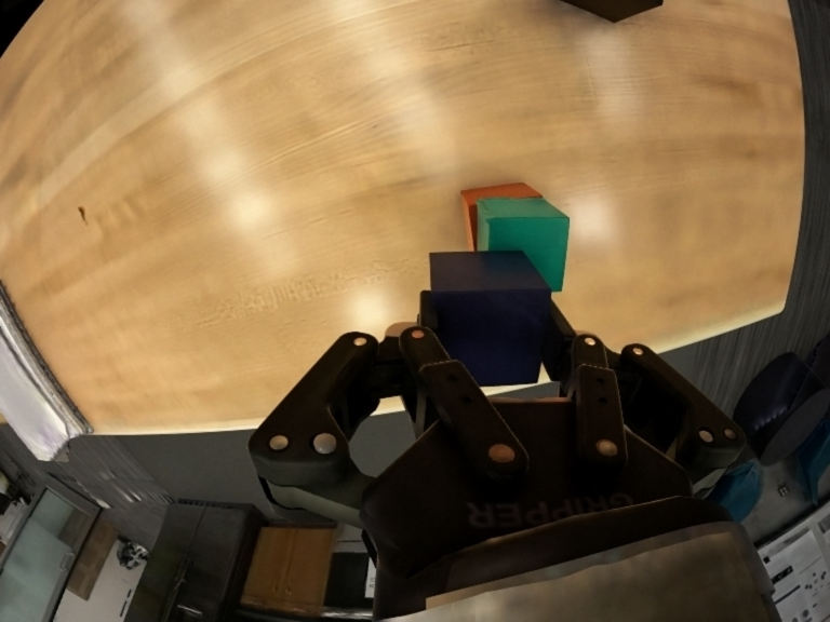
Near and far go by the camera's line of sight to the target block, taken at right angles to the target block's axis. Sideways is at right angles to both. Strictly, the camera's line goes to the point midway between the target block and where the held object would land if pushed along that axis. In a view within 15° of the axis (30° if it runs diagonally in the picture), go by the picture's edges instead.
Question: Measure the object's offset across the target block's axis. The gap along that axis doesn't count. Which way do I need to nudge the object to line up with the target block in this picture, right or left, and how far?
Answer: Right, 33.7 mm
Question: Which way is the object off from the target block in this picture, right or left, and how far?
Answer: Left, 33.7 mm
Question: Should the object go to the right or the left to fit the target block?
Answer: It should go to the right.
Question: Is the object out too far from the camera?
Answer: Yes
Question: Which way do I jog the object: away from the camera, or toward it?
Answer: toward
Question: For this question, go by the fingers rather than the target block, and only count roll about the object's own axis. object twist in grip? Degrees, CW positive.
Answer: -6°
